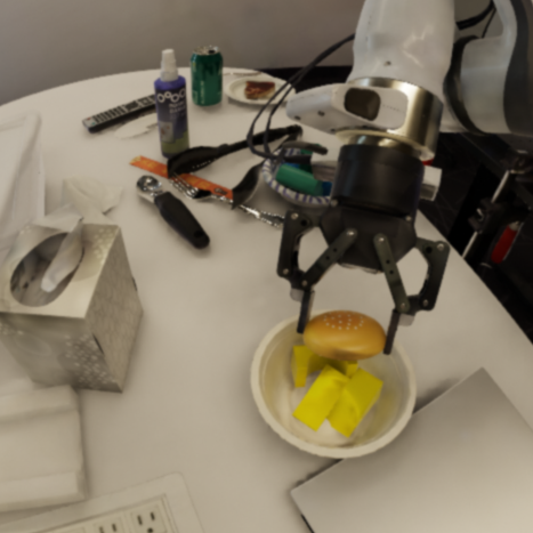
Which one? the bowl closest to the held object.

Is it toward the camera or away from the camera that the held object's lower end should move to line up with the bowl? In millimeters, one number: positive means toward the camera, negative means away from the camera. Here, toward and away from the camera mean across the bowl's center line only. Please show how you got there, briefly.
Lower end at (344, 340), bowl at (335, 376)
Gap along the axis ≈ 27.3 mm
Pushed straight in, it lands at (338, 356)
Its miss has a component of 19.6 px away from the camera
Scale that way ≈ 0.92 px/mm
Offset = 19.6 / 0.92 = 21.3 mm
Answer: 21.3

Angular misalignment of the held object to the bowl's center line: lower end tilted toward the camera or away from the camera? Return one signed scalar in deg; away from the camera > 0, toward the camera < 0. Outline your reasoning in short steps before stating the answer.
Lower end at (344, 340)
20 mm back along its center line: (345, 320)
If it were straight, that would be at (348, 327)
The difference has a component of 7.8 px away from the camera
At about 0.93 px/mm, that's 7.8 / 0.93 = 8.4 mm
Its top leans asin(8.4 / 20) = 25° that way, so its lower end points toward the camera
Answer: -25

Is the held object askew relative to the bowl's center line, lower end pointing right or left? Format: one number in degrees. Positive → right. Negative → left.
13
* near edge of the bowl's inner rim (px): (311, 444)
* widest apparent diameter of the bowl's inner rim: 152 px
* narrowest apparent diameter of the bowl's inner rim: 131 px
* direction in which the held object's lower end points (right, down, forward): [-0.02, 0.89, 0.45]
